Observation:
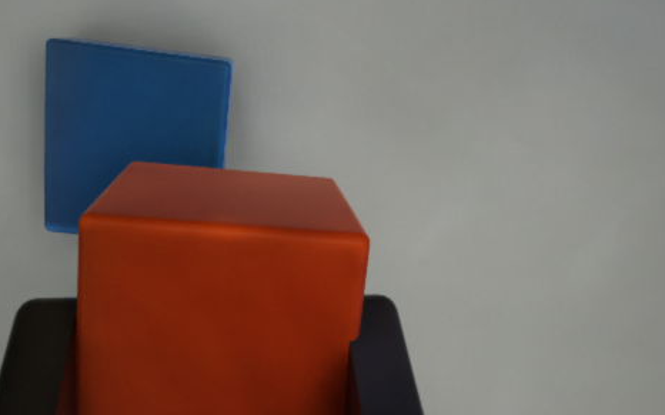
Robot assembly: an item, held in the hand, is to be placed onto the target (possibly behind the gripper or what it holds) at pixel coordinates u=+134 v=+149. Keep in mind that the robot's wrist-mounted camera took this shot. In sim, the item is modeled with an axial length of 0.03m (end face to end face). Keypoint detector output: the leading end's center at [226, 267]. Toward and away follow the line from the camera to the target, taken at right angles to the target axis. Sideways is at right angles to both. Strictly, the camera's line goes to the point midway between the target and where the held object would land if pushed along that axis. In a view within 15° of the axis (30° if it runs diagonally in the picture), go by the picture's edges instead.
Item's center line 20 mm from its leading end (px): [221, 323]
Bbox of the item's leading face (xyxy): [121, 159, 336, 364]
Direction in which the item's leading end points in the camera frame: [-0.10, -0.25, 0.96]
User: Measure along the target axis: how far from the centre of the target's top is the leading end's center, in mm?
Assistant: Unclear when looking along the axis: roughly 17 to 29 mm. A side view would settle it.
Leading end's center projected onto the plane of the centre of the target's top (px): [231, 226]
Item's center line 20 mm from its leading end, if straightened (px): [220, 327]
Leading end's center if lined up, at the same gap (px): [108, 176]
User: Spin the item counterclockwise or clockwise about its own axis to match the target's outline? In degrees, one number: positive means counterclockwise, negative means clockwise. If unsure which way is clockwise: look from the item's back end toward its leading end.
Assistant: -1
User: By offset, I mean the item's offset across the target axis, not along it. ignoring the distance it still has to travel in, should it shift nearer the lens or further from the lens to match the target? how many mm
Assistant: nearer the lens, 6.1 mm
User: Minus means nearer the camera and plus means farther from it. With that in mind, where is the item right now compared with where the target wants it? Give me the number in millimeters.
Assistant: +6.1 mm
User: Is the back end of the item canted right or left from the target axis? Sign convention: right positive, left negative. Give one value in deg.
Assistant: 0
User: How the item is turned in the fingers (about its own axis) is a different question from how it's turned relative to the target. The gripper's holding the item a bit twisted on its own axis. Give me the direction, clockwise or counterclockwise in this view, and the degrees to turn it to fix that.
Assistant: Counterclockwise, 4°
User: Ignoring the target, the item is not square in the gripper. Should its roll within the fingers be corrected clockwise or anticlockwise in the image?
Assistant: Anticlockwise
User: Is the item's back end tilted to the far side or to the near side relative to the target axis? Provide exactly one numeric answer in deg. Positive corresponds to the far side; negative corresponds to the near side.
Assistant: -1
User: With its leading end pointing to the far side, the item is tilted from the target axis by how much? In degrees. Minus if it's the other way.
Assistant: 1
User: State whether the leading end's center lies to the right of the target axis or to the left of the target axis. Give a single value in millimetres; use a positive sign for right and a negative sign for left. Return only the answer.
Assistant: 20.2
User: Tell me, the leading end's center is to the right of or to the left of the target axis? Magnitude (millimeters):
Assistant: 20.2 mm right
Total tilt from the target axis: 1 deg
